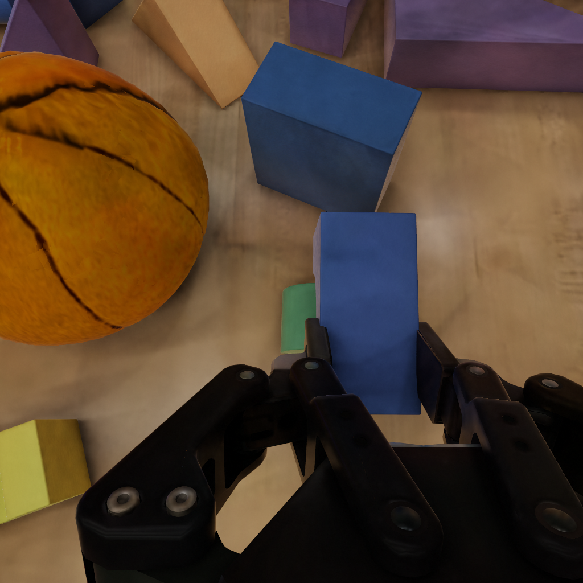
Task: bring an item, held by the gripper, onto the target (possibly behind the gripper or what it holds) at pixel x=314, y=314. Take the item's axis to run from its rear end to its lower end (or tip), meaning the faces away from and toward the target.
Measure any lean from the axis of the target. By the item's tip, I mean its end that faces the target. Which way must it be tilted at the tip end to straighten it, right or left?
right
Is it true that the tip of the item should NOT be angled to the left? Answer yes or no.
yes
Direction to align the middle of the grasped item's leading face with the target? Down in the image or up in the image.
Up
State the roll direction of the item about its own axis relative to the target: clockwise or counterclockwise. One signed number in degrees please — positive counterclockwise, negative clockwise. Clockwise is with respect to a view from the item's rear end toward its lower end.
0
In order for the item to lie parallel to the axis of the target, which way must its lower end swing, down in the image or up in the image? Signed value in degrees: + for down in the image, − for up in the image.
11
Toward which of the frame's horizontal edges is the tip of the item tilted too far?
Toward the top edge
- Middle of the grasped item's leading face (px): x=352, y=315
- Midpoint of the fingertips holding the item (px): x=363, y=340
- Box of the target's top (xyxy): [303, 282, 326, 348]
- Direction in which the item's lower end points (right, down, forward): [-0.03, 0.11, 0.99]
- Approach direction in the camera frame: [0.03, 0.29, 0.96]
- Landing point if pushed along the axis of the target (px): x=347, y=327
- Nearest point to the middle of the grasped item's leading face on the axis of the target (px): x=315, y=302
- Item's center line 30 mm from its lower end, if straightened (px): x=361, y=298
